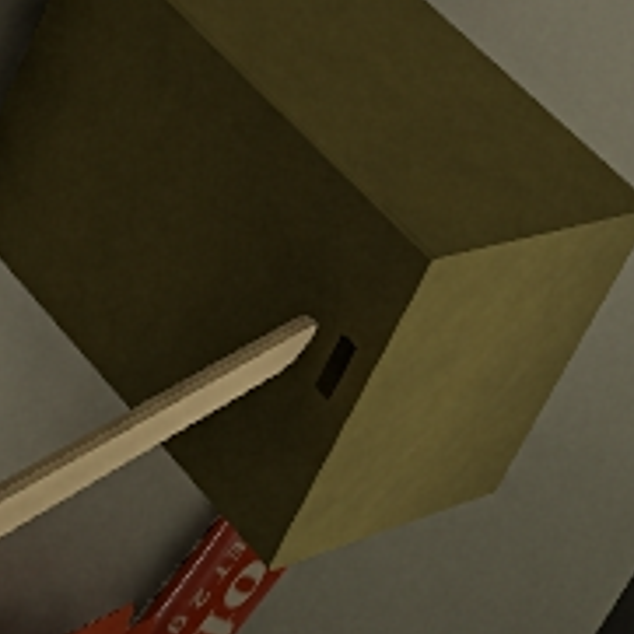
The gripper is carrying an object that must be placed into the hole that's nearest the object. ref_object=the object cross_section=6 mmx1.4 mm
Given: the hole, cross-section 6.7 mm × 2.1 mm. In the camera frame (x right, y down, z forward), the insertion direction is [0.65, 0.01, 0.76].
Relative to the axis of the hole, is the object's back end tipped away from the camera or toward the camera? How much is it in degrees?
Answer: Toward, 16 deg
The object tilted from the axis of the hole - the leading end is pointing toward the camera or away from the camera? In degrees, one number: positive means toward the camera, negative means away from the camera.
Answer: -16
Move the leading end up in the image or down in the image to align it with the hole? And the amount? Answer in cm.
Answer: Down, 0.3 cm
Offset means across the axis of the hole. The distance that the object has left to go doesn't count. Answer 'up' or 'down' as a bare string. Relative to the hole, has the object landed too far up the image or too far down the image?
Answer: up
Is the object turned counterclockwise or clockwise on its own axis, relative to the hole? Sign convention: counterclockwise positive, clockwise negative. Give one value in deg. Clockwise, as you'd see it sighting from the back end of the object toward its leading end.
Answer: -4
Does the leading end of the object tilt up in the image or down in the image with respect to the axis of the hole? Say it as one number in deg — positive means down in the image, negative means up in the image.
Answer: -7
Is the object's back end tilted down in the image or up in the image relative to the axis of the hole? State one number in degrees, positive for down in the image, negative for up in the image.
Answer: 7
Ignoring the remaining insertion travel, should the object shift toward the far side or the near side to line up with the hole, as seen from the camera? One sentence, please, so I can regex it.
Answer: It should shift toward the near side.
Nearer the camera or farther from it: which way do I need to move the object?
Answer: Nearer the camera.
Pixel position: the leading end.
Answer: [303, 336]
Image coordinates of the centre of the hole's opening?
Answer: [335, 367]
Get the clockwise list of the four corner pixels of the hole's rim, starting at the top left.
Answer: [343, 331], [357, 346], [328, 402], [314, 387]
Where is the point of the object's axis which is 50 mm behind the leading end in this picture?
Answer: [21, 497]
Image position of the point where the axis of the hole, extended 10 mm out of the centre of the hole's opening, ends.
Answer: [261, 387]
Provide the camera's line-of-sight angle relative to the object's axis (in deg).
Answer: 29 deg
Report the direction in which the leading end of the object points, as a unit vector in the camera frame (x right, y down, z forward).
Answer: [0.40, -0.02, 0.92]
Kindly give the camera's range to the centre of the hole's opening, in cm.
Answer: 24.1 cm
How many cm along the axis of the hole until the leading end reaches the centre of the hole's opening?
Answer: 0.2 cm
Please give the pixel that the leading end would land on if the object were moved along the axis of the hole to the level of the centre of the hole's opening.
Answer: [319, 332]
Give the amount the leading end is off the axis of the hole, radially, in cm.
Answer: 0.4 cm
